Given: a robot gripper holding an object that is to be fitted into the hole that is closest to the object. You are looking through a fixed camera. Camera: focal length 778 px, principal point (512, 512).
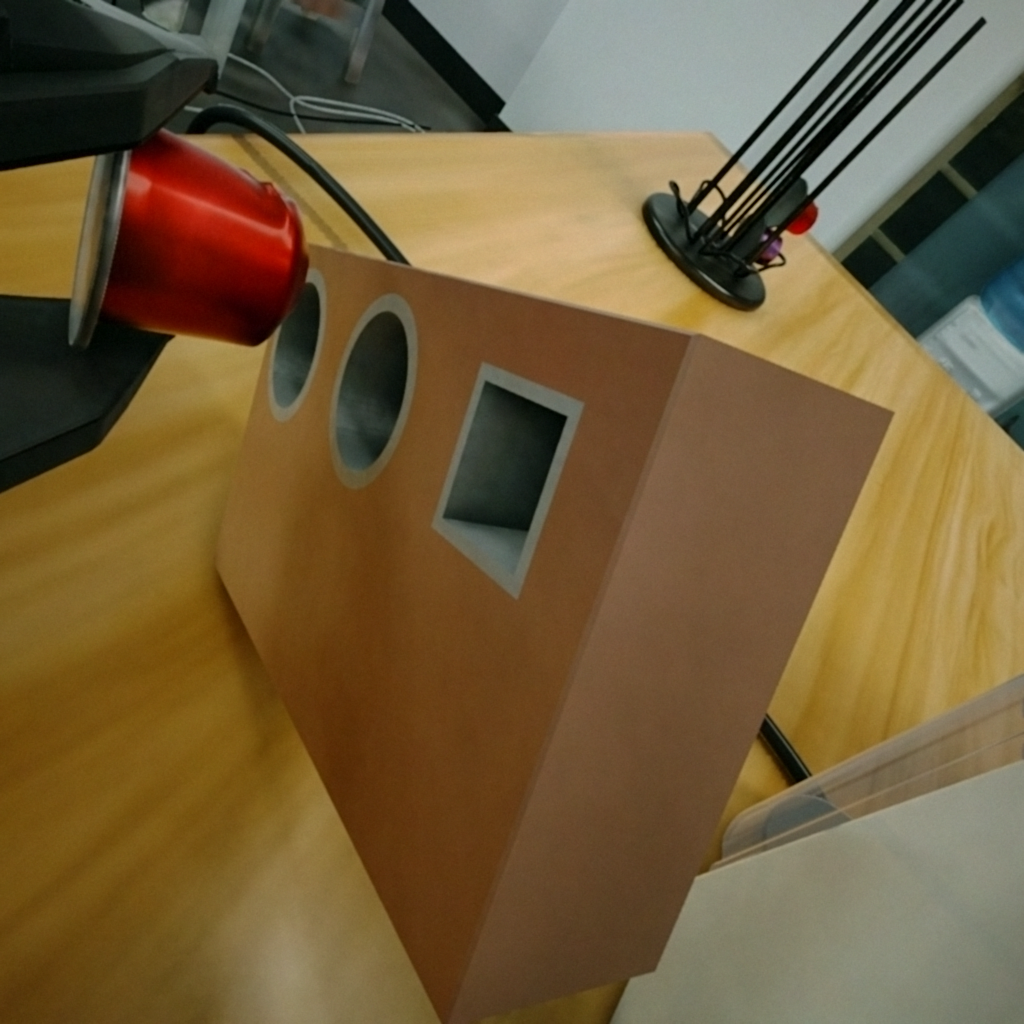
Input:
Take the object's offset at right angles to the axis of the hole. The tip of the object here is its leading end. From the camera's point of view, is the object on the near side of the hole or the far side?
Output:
The near side.

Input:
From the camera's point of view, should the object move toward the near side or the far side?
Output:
Toward the far side.

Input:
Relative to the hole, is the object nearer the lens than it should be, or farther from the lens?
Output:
Nearer

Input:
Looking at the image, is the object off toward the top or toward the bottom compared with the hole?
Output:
It's off toward the top of the image.

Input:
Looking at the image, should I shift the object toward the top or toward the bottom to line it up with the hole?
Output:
Shift it toward the bottom of the image.
